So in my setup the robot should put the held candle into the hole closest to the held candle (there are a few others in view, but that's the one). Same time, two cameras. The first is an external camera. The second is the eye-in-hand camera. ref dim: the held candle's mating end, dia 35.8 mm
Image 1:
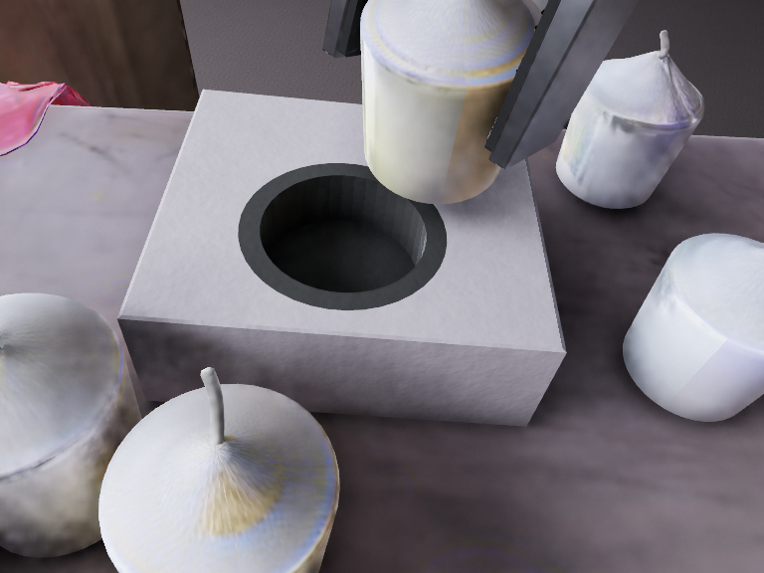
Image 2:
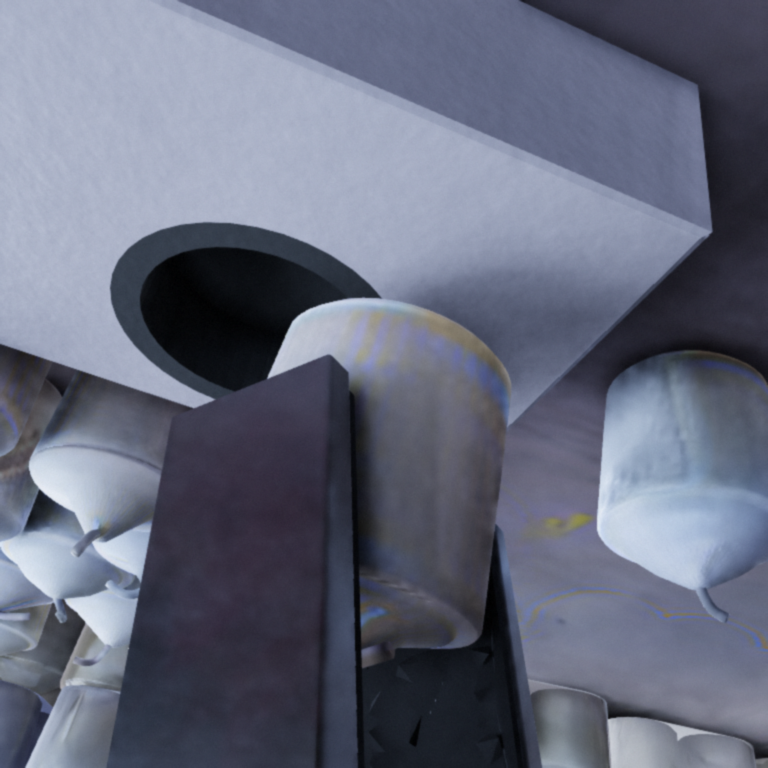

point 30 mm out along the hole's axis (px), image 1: x=351, y=123
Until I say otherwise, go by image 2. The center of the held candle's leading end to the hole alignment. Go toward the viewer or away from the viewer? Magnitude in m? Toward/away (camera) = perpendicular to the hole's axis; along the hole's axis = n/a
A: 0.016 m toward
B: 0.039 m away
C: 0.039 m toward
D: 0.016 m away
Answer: D
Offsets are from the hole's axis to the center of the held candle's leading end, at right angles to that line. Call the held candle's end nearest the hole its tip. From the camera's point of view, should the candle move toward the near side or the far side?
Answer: Toward the far side.
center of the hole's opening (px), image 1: x=344, y=229
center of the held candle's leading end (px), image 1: x=432, y=155
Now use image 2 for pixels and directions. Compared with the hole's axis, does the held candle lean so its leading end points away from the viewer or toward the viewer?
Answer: toward
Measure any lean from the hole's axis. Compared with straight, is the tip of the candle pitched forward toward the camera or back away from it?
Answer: The tip is pitched forward toward the camera.
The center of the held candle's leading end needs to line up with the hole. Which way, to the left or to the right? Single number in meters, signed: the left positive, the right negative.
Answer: 0.023
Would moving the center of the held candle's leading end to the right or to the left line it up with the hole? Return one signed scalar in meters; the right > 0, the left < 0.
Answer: -0.023
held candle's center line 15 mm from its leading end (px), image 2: x=374, y=447
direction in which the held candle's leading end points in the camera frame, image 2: [0.26, -0.85, 0.46]
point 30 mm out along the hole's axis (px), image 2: x=206, y=487
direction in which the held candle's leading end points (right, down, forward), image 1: [-0.04, 0.53, 0.85]
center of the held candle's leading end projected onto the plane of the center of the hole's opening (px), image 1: x=427, y=185
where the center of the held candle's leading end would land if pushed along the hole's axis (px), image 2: x=409, y=310
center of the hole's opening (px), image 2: x=256, y=332
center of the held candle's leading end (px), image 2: x=400, y=358
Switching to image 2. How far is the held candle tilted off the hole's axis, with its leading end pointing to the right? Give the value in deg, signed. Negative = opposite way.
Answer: 4
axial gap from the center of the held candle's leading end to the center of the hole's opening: 0.010 m
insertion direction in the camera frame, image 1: [-0.09, 0.65, 0.75]
